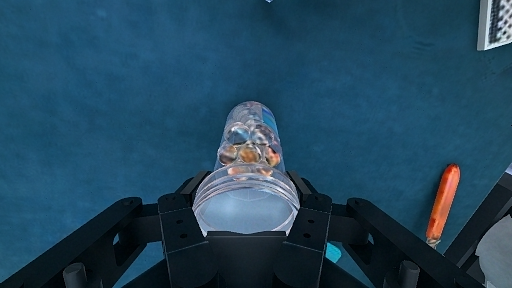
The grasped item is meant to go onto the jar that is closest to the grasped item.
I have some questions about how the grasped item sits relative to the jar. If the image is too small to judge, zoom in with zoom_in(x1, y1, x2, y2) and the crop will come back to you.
zoom_in(170, 98, 360, 288)
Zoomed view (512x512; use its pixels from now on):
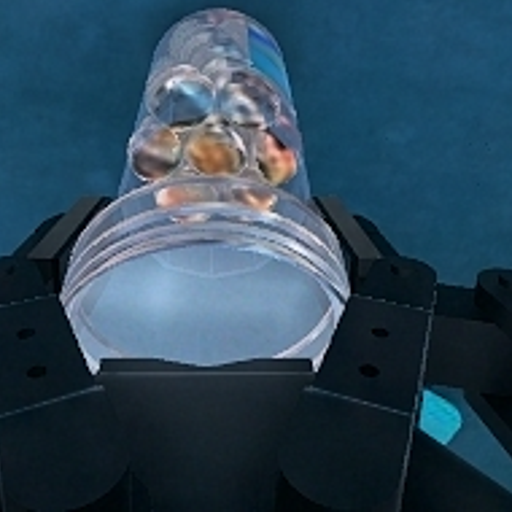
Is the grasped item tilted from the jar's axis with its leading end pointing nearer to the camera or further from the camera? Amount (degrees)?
Nearer, 9 degrees
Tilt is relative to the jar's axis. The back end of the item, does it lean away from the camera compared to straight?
Yes
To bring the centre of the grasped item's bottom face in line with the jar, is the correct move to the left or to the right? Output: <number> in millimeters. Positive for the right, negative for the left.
2.1
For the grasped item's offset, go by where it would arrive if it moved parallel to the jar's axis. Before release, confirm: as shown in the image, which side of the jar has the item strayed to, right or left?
Left
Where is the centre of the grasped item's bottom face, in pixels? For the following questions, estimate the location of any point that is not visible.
x=207, y=284
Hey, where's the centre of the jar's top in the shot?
x=215, y=198
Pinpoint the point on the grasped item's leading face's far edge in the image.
x=210, y=373
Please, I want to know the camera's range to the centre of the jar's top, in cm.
15.5 cm
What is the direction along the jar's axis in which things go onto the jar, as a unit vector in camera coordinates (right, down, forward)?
[-0.04, -0.37, 0.93]
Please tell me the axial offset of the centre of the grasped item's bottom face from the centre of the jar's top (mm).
34.2 mm
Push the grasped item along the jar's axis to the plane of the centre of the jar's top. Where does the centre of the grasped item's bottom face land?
x=207, y=201
